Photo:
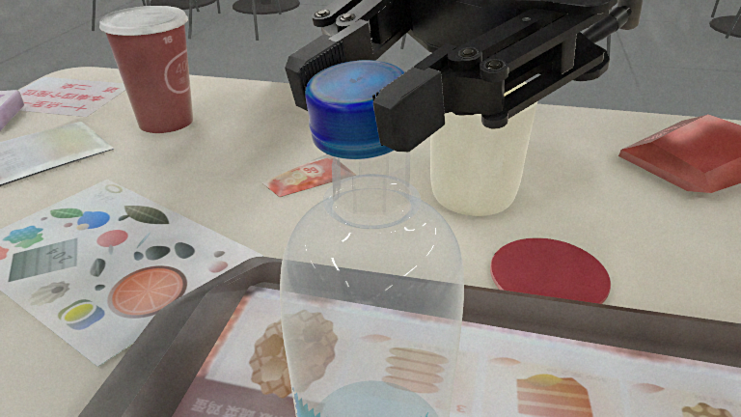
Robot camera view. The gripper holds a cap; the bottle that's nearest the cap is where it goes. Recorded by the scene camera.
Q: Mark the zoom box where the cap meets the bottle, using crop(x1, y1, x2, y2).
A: crop(270, 60, 440, 230)
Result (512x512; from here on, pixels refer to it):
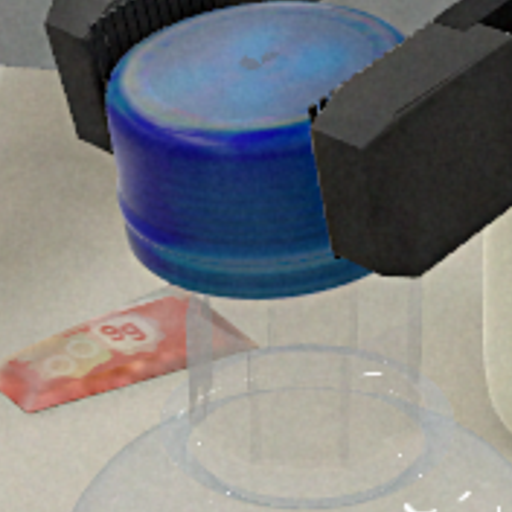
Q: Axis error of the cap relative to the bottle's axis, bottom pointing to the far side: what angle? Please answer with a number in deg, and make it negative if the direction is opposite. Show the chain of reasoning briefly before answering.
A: If it were straight, the cap would be seen about 64° from end-on
It's seen about 59° from end-on
Its upper end leans 64 - 59 = 5° to the near side, so its bottom points to the far side
Answer: 5
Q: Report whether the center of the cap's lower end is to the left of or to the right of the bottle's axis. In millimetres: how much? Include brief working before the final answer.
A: Bottom at (278, 216), bottle at (305, 297)
Gap along the axis ≈ 9.3 mm
Pushed straight on, it lands at (280, 296)
Its miss has a component of 25.4 px left
Scale that way ≈ 9.5 px/mm
Offset = 25.4 / 9.5 = 2.7 mm
Answer: left, 2.7 mm
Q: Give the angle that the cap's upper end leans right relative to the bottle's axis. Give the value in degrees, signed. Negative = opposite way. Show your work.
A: Bottom at (278, 216)
10 mm back along its center line: (268, 129)
If it were straight, that would be at (277, 124)
The difference has a component of 8.8 px left
At about 10.09 px/mm, that's 8.8 / 10.09 = 0.9 mm
Its upper end leans asin(0.9 / 10) = 5° that way, so its bottom points right
Answer: -5
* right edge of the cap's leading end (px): (432, 202)
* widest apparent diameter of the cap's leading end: 306 px
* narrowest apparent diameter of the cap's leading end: 159 px
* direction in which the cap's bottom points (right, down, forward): [0.09, 0.78, 0.62]
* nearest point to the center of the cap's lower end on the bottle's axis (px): (304, 217)
